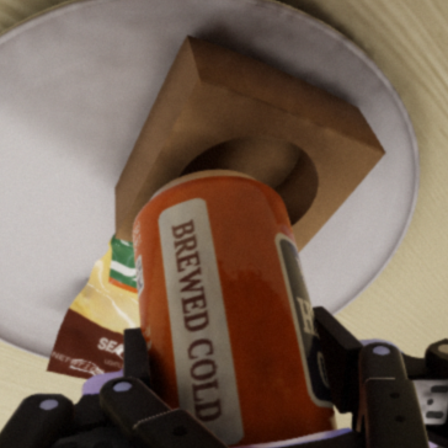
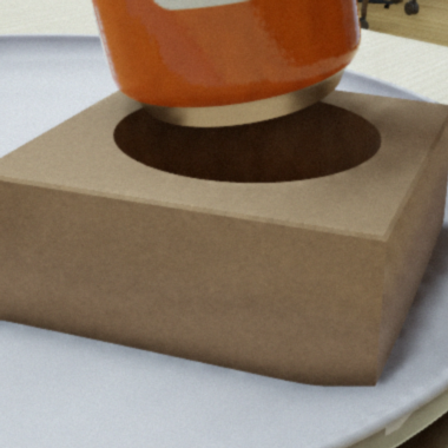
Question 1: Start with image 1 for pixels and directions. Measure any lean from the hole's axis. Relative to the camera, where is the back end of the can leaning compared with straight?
Away from the camera
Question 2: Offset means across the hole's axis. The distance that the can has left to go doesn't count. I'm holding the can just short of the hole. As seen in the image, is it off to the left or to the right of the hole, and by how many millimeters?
To the left, 16 mm
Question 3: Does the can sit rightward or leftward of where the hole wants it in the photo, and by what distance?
Leftward, 16 mm
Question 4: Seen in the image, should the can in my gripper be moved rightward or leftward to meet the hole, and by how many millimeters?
Rightward, 16 mm
